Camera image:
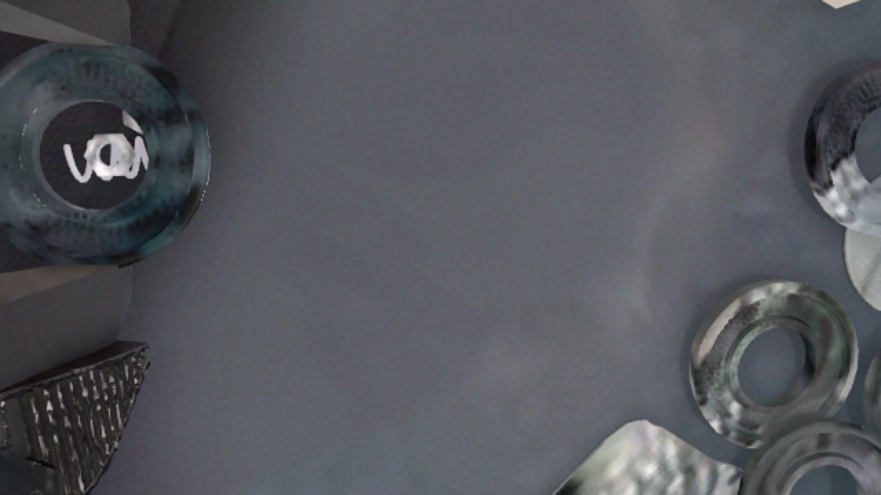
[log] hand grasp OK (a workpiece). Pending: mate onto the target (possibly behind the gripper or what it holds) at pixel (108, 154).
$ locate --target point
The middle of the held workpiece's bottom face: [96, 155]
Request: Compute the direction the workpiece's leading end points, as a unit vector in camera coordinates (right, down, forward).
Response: [-0.14, -0.08, 0.99]

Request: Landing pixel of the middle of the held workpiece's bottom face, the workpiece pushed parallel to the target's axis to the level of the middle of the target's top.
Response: [99, 155]

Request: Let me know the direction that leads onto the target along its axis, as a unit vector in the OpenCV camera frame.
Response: [-0.21, -0.10, 0.97]

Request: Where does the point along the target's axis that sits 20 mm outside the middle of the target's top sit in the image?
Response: [91, 154]
